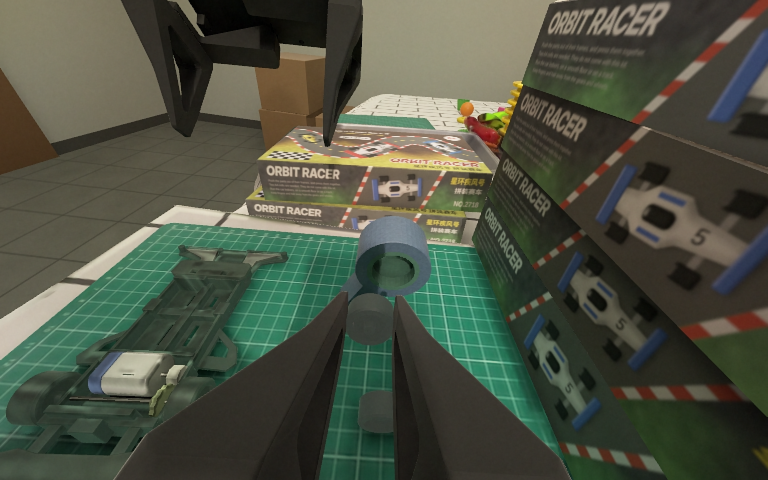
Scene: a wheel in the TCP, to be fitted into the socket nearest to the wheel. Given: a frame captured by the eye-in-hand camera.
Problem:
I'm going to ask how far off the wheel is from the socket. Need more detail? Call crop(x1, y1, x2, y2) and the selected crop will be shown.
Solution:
crop(300, 210, 460, 370)
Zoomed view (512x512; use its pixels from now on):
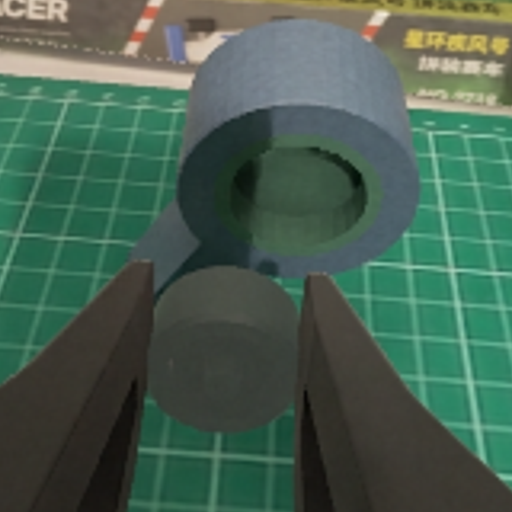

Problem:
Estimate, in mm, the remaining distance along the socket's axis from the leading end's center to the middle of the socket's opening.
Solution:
29.0 mm

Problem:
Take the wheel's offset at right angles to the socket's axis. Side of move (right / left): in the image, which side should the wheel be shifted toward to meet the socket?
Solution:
Right

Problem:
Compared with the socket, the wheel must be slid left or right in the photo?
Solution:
Right

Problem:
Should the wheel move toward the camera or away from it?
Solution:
away

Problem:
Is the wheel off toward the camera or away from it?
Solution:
toward

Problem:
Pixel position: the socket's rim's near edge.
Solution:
[300, 145]

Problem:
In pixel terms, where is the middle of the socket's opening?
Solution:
[297, 198]

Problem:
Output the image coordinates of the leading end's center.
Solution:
[227, 322]

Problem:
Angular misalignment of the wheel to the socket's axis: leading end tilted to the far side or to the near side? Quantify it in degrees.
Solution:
far side, 11.4°

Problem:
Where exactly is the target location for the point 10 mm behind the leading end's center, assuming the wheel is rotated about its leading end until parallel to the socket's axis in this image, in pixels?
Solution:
[223, 384]

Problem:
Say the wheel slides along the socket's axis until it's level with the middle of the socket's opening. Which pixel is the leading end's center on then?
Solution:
[236, 183]

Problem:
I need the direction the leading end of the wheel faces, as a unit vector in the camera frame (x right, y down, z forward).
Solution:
[0.01, -0.44, 0.90]

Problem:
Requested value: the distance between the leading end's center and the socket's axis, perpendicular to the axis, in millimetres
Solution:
11.1 mm
